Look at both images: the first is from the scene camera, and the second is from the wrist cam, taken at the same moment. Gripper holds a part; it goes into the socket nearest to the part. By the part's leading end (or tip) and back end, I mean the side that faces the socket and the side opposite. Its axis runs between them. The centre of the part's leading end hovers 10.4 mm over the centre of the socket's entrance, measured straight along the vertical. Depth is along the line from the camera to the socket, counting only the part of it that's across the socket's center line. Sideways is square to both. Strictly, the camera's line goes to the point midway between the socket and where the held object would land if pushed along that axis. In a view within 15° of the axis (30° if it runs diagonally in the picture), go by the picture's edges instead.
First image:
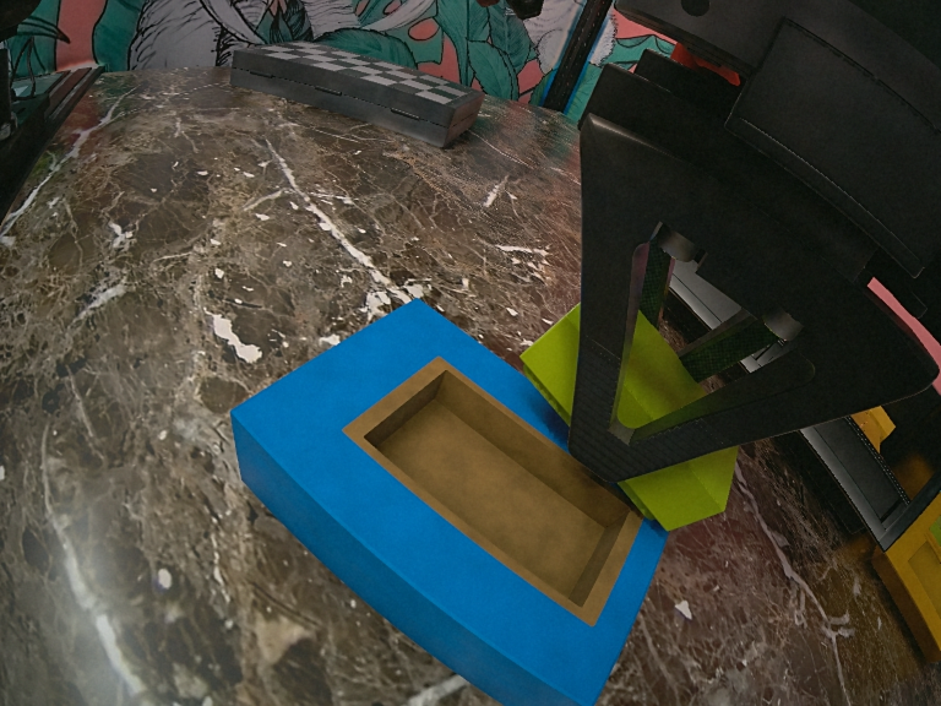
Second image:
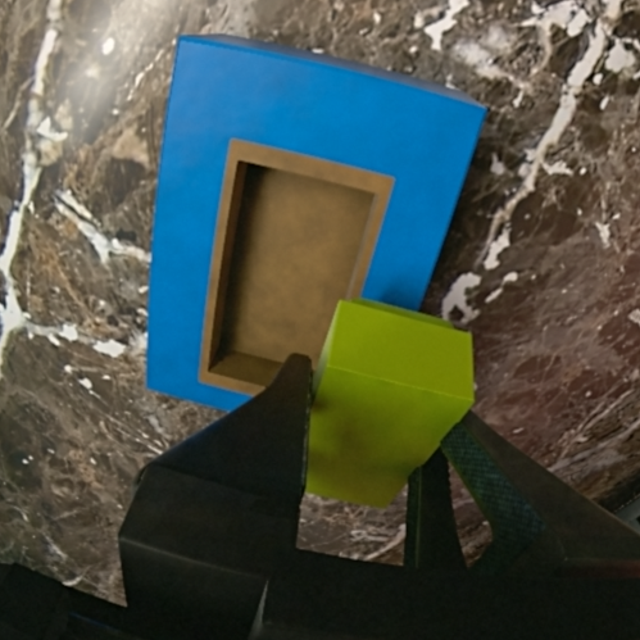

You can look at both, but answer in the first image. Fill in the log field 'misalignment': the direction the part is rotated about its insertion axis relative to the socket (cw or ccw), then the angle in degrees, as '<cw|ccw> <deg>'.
cw 2
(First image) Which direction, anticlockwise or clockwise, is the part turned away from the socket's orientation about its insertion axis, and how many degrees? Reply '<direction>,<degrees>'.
clockwise,2
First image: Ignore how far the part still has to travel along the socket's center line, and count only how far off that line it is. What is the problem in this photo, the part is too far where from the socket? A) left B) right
B
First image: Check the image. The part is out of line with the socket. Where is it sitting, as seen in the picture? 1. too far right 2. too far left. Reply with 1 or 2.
1
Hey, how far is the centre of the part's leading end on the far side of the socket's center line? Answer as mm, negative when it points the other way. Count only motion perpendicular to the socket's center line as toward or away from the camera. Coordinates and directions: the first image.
29.9
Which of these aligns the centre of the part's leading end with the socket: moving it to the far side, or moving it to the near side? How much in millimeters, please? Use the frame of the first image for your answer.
29.9 mm to the near side
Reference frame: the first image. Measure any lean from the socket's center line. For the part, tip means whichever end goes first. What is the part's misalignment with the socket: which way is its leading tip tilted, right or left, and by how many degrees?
Left, 16 degrees
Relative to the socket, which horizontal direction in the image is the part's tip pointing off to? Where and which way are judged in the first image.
Left
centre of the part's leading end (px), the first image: (606, 424)
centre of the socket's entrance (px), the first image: (507, 478)
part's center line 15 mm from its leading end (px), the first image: (644, 402)
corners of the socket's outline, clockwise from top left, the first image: (362, 436), (446, 369), (631, 508), (581, 608)
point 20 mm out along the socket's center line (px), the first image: (539, 436)
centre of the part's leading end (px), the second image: (371, 378)
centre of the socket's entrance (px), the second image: (282, 293)
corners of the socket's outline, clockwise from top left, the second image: (237, 159), (379, 193), (320, 400), (207, 372)
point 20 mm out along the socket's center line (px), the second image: (268, 333)
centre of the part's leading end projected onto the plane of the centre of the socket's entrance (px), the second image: (372, 356)
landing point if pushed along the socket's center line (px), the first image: (588, 444)
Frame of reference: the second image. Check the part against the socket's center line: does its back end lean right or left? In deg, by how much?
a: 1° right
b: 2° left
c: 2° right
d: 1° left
b
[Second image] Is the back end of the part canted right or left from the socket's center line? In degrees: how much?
2° left
